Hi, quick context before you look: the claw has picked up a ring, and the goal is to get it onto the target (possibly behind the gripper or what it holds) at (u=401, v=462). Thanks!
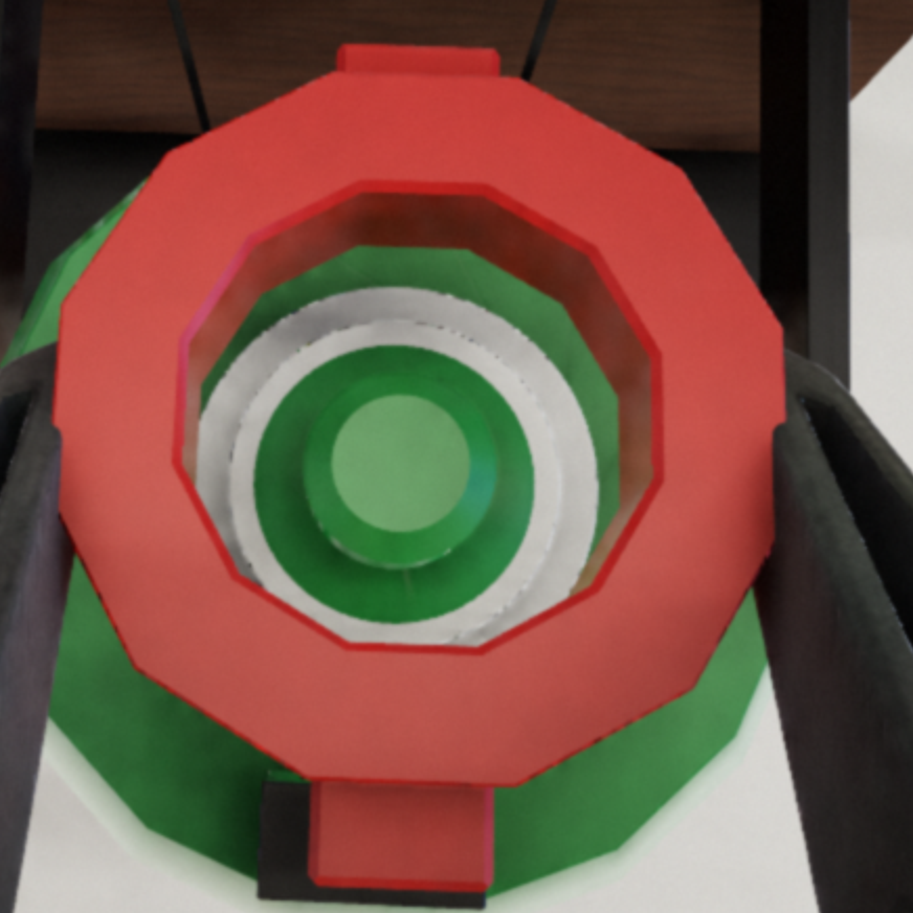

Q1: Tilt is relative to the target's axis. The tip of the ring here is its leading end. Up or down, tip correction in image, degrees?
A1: Up 5°
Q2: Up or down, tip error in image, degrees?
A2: Down 5°
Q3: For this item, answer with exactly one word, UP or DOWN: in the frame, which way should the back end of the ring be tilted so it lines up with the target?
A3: DOWN
